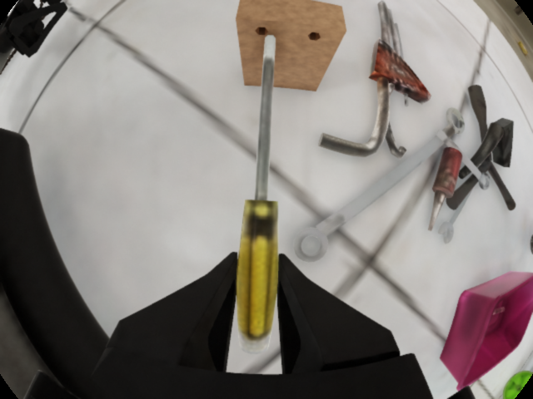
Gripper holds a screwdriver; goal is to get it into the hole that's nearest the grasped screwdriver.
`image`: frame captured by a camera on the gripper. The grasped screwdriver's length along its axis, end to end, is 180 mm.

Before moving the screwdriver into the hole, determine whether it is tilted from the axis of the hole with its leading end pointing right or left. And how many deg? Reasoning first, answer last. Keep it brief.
Leading end at (270, 37)
50 mm back along its center line: (265, 107)
If it were straight, that would be at (265, 108)
The difference has a component of 0.3 px right
At about 1.96 px/mm, that's 0.3 / 1.96 = 0.2 mm
Its rear end leans asin(0.2 / 50) = 0° that way
So: 0°
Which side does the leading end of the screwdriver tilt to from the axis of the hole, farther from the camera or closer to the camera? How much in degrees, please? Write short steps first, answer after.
If it were straight, the screwdriver would be seen about 47° from end-on
It's seen about 46° from end-on
Its rear end leans 47 - 46 = 1° closer to the camera, so its leading end points farther from the camera
So: Farther, 1°
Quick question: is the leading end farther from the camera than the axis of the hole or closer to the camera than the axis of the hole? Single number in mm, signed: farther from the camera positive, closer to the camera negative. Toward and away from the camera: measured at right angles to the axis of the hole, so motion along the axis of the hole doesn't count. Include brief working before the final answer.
Leading end at (270, 37), hole at (261, 31)
Gap along the axis ≈ 2.0 mm
Pushed straight in, it lands at (270, 35)
Its miss has a component of 3.9 px farther from the camera
Scale that way ≈ 1.06 px/mm
Offset = 3.9 / 1.06 = 3.7 mm
So: 3.7
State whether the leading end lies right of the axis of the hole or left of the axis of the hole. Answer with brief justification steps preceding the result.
Leading end at (270, 37), hole at (261, 31)
Gap along the axis ≈ 2.0 mm
Pushed straight in, it lands at (270, 35)
Its miss has a component of 9.3 px right
Scale that way ≈ 1.68 px/mm
Offset = 9.3 / 1.68 = 5.5 mm
So: Right
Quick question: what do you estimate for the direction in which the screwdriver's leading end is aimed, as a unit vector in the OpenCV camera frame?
[0.06, -1.00, 0.03]
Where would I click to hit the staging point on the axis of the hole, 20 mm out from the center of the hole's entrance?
(259, 55)
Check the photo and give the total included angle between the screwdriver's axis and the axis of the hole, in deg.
1°
